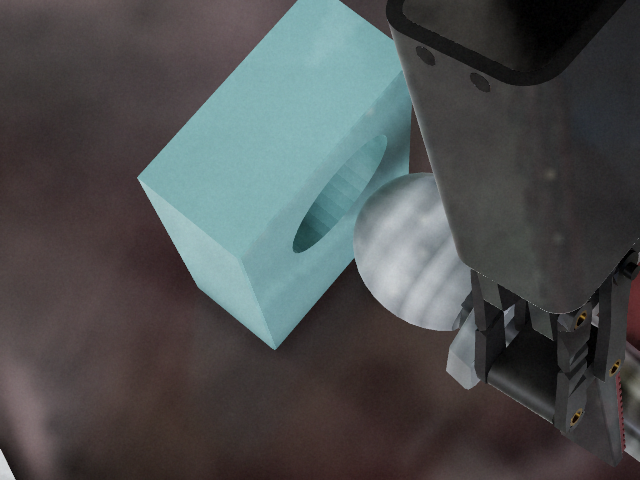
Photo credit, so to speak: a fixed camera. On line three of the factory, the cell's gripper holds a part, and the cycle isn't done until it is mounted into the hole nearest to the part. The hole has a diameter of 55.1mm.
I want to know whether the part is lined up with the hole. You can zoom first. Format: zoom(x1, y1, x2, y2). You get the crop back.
zoom(270, 20, 540, 290)
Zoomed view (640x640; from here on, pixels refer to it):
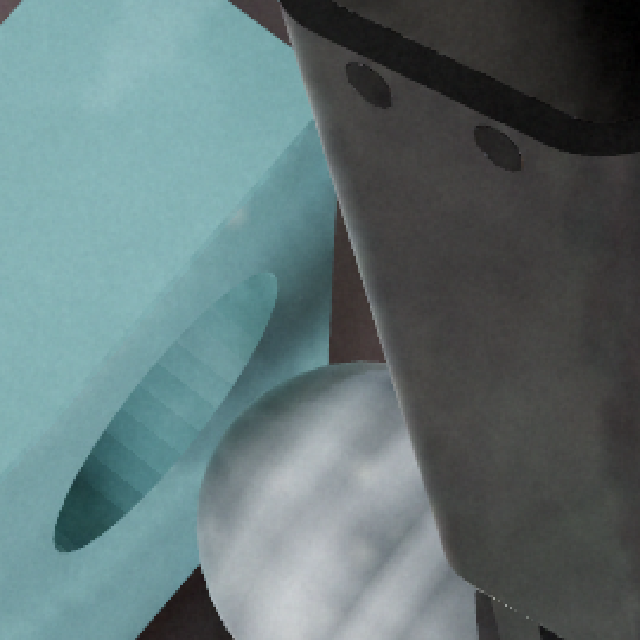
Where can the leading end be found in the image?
(235,427)
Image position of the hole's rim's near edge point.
(133,389)
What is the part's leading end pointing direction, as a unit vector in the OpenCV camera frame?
[-0.76, -0.61, 0.25]
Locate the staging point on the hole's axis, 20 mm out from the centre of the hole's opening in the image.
(265,491)
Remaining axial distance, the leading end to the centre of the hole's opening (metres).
0.0105 m
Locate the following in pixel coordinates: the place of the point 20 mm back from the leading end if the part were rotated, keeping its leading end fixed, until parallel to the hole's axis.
(335,505)
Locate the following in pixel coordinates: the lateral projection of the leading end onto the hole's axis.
(218,454)
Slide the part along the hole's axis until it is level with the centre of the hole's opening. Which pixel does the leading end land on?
(183,387)
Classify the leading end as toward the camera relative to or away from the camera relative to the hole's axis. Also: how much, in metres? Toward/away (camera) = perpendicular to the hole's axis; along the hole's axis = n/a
toward, 0.0025 m
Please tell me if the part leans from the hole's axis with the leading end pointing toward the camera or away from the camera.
away
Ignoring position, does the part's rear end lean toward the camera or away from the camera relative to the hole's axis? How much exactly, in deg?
toward, 2°
